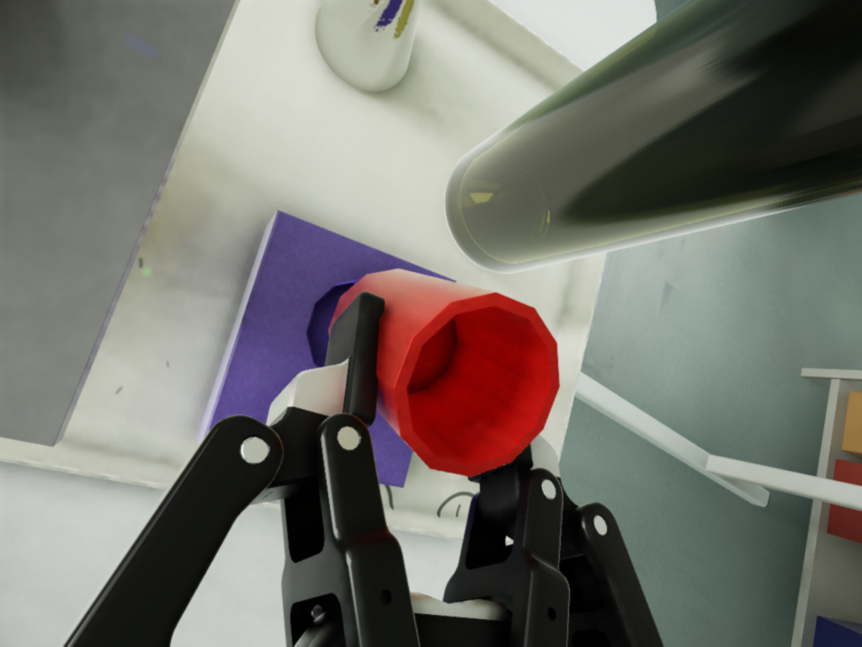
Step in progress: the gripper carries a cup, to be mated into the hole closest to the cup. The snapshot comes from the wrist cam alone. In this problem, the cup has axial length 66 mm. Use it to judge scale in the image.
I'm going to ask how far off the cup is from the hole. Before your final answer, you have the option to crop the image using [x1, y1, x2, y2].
[220, 140, 540, 460]
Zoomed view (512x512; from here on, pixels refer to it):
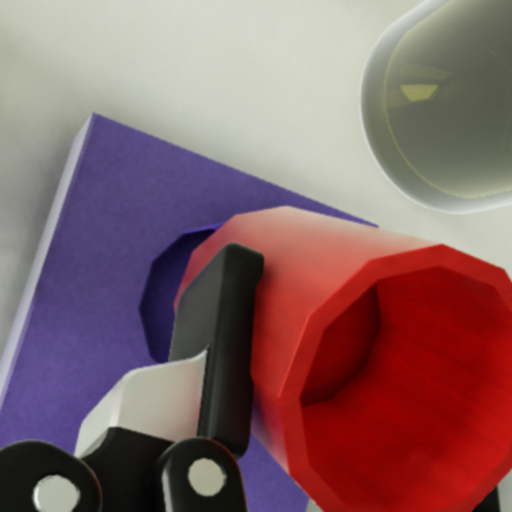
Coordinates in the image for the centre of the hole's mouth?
[228, 310]
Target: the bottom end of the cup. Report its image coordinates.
[274, 307]
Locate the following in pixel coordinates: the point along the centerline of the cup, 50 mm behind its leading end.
[374, 367]
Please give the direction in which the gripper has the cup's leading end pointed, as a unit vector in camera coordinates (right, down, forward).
[-0.40, -0.18, 0.90]
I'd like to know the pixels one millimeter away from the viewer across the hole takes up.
3.7
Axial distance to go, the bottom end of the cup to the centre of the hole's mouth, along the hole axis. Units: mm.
31 mm
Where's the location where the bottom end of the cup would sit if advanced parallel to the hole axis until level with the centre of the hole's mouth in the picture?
[229, 310]
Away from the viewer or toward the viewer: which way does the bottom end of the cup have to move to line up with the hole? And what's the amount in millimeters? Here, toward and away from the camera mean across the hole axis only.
0 mm
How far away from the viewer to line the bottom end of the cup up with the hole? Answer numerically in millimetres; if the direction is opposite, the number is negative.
0
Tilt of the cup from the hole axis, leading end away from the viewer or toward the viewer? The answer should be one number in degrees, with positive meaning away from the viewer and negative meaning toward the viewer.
3
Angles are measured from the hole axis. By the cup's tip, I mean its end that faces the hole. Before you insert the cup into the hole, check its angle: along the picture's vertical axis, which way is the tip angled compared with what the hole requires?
Up
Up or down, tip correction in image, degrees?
Down 12°
